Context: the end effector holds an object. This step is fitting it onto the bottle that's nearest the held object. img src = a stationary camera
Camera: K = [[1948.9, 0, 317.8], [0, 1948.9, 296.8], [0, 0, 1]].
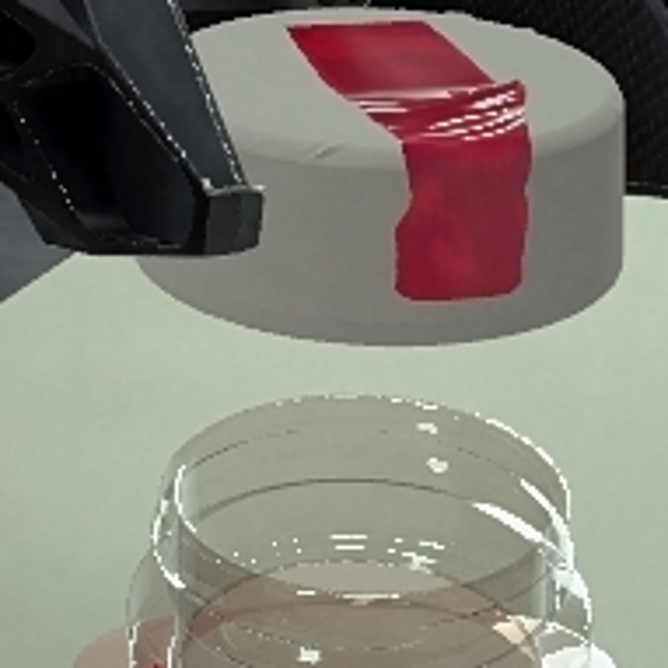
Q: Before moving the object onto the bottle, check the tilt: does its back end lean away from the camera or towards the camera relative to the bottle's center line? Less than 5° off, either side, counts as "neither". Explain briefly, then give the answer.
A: Bottom at [375, 242]
10 mm back along its center line: [381, 127]
If it were straight, that would be at [381, 127]
The difference has a component of 0.3 px away from the camera
At about 4.19 px/mm, that's 0.3 / 4.19 = 0.1 mm
Its back end leans asin(0.1 / 10) = 1° that way, so its bottom points towards the camera
=> neither
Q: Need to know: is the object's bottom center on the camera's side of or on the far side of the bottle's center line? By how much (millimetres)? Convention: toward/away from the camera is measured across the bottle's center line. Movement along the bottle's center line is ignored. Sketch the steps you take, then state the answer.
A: Bottom at [375, 242], bottle at [365, 485]
Gap along the axis ≈ 22.0 mm
Pushed straight on, it lands at [363, 475]
Its miss has a component of 9.6 px away from the camera
Scale that way ≈ 5.79 px/mm
Offset = 9.6 / 5.79 = 1.7 mm
=> 1.7 mm to the far side
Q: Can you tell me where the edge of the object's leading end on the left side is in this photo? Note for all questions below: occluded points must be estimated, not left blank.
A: [130, 230]
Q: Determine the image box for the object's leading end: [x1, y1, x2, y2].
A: [131, 158, 621, 348]
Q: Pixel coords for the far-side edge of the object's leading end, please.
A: [380, 158]
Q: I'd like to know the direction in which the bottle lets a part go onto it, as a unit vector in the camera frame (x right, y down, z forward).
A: [-0.04, 0.91, 0.42]
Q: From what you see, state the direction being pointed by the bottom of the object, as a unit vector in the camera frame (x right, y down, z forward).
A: [-0.03, 0.91, 0.41]
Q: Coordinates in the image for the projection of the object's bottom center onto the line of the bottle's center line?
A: [377, 250]
